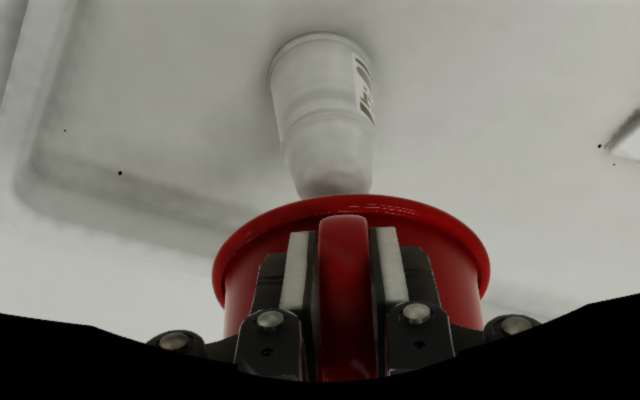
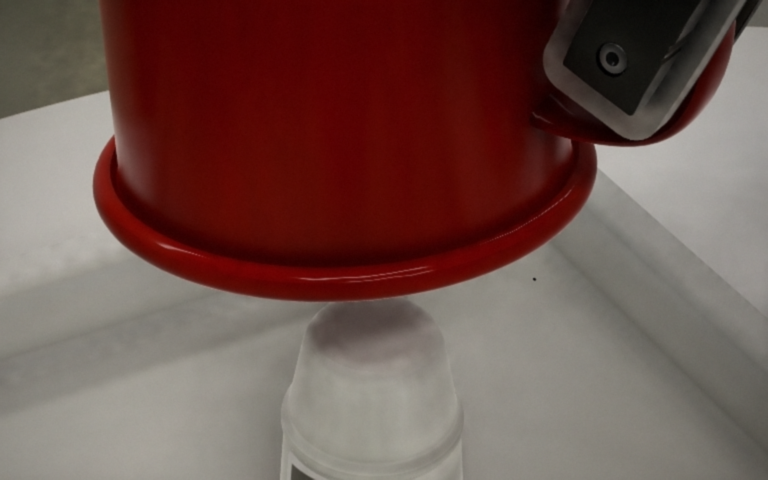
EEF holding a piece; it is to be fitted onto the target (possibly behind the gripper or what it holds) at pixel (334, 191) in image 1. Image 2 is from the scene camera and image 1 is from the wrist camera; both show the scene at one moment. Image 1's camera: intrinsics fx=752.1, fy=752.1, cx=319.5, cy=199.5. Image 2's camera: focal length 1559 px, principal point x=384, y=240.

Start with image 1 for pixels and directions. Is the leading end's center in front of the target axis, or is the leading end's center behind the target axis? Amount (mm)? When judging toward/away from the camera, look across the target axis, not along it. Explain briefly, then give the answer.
Image 1: leading end at x=349, y=275, target at x=334, y=191
Image 2: leading end at x=346, y=175, target at x=374, y=325
Let g be the gap along the axis, d the offset away from image 1's camera, and s the offset to the right in image 1
s ≈ 1.7 mm
In image 1 it looks 28.4 mm out along the axis: 0.7 g + 0.72 d = 28.4
In image 2 it looks -6.1 mm across the axis (right is positive): -0.88 d - 0.47 s = -6.1
Solving: g = 34.4 mm, d = 6.0 mm
Answer: Behind, 6.0 mm
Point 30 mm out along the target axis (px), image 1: x=342, y=254
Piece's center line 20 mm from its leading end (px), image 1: x=352, y=328
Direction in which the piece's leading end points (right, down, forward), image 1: [-0.01, -0.78, 0.63]
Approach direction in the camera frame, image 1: [-0.07, -0.70, 0.71]
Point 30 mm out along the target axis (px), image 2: x=378, y=200
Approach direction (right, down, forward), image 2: [-0.03, 0.80, 0.59]
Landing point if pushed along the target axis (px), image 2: x=344, y=320
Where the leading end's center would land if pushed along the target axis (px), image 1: x=340, y=202
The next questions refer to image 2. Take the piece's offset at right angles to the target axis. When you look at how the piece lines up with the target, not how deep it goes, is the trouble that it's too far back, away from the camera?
Yes
